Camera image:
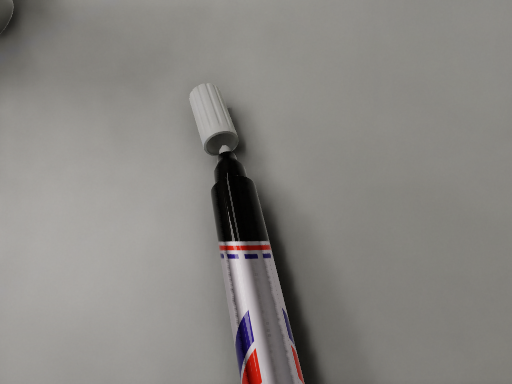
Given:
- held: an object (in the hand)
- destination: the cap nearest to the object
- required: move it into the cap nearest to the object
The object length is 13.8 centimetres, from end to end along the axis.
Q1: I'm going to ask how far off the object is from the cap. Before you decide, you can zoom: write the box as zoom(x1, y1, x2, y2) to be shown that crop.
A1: zoom(170, 100, 290, 220)
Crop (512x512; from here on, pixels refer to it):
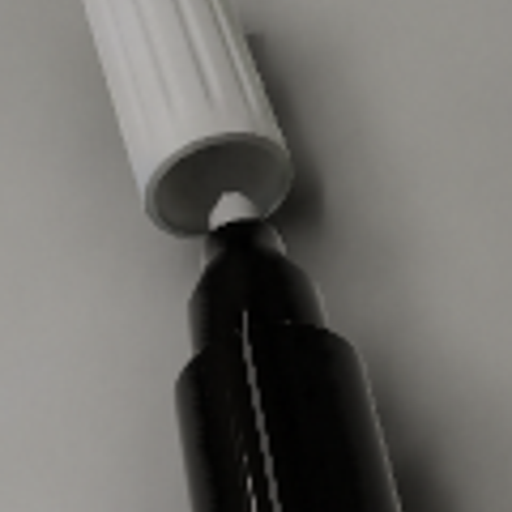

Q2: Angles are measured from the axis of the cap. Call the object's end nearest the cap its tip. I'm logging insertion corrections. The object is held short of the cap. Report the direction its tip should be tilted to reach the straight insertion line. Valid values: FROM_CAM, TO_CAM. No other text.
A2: TO_CAM

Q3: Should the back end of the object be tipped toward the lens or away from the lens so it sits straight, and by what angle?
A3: Away from the lens, 4.5°

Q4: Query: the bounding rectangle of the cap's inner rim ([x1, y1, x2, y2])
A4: [153, 141, 283, 235]

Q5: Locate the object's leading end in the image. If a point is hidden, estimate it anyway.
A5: (230, 196)

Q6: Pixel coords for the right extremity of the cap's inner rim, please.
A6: (283, 168)

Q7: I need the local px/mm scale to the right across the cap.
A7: 11.5

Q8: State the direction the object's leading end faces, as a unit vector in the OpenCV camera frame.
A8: [-0.19, -0.76, 0.62]

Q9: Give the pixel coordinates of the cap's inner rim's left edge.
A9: (155, 211)

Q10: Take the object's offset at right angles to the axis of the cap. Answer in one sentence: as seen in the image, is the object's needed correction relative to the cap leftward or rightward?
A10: Its needed correction is leftward.

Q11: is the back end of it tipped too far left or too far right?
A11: left

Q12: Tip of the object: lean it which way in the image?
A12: Left

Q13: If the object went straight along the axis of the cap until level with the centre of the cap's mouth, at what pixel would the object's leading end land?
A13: (221, 167)

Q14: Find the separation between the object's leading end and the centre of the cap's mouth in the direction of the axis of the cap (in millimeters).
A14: 3 mm

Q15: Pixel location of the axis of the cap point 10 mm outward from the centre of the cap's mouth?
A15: (248, 275)

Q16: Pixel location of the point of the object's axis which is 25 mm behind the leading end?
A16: (277, 424)

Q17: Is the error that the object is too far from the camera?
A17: No

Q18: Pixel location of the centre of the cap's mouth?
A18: (219, 189)
